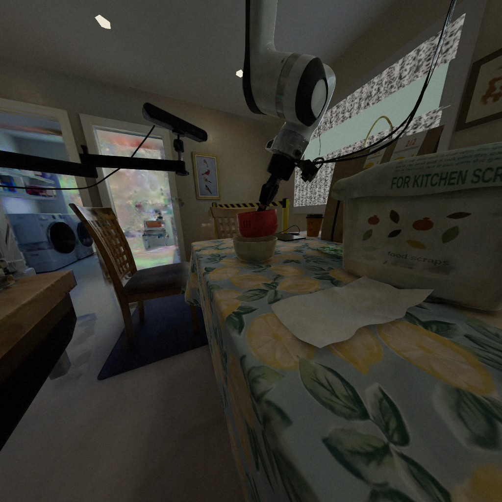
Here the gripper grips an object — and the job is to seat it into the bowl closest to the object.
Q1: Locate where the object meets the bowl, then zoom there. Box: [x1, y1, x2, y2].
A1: [210, 170, 310, 270]
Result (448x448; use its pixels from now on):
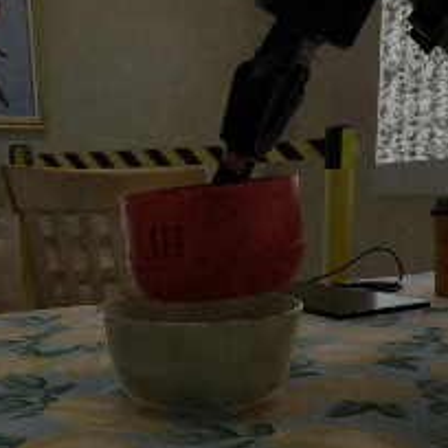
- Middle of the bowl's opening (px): (199, 304)
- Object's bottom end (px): (217, 287)
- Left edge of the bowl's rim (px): (100, 306)
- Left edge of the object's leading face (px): (141, 294)
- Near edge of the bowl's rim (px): (198, 323)
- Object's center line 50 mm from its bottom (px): (210, 214)
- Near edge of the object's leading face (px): (219, 301)
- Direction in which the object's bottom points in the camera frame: [0.11, 0.96, 0.27]
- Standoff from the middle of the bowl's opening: 12 mm
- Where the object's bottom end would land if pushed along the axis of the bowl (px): (218, 304)
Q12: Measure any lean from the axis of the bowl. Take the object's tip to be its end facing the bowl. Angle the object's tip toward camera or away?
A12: toward
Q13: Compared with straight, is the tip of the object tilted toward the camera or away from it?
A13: The tip is tilted 2° away from the camera.
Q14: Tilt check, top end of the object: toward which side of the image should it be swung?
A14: Right
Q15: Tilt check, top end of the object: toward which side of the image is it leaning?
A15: Left
